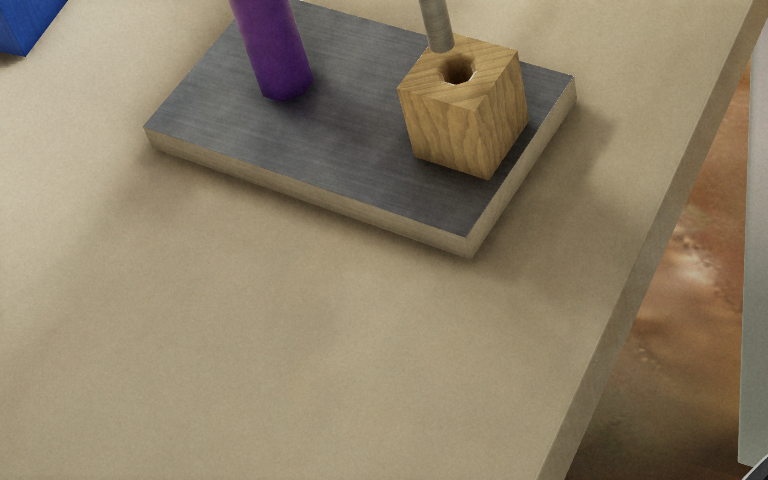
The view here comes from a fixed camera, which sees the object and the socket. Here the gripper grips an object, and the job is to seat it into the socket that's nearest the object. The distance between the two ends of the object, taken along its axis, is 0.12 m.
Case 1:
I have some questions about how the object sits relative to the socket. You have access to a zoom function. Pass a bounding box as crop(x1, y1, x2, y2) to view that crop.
crop(380, 10, 490, 120)
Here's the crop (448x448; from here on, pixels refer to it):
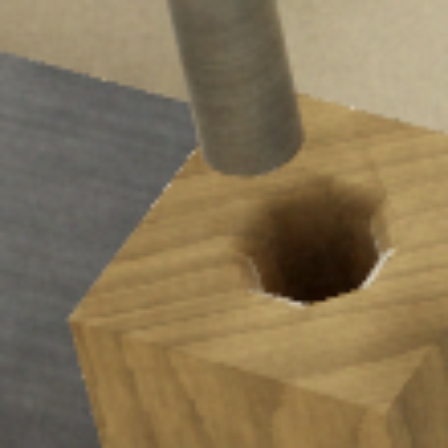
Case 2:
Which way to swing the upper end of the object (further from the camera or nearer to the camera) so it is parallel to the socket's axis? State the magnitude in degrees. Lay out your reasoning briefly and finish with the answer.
If it were straight, the object would be seen about 47° from end-on
It's seen about 49° from end-on
Its upper end leans 49 - 47 = 2° further from the camera, so its bottom points nearer to the camera
=> Nearer, 2°
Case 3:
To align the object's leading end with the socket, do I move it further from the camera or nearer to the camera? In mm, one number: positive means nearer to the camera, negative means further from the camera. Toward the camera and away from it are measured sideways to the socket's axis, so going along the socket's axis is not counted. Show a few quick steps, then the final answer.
Bottom at [253, 146], socket at [314, 240]
Gap along the axis ≈ 10.2 mm
Pushed straight in, it lands at [273, 236]
Its miss has a component of 12.6 px further from the camera
Scale that way ≈ 8.51 px/mm
Offset = 12.6 / 8.51 = 1.5 mm
=> +1.5
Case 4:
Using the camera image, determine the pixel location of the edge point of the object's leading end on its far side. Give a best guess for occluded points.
[246, 112]
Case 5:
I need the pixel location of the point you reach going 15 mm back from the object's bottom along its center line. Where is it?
[222, 4]
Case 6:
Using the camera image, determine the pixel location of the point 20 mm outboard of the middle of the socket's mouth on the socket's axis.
[275, 60]
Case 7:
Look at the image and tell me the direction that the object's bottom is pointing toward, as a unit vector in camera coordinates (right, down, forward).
[0.19, 0.64, 0.74]
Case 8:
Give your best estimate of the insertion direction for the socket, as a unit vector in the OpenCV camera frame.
[0.19, 0.62, 0.76]
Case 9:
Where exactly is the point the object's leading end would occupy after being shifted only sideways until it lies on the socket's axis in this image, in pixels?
[294, 150]
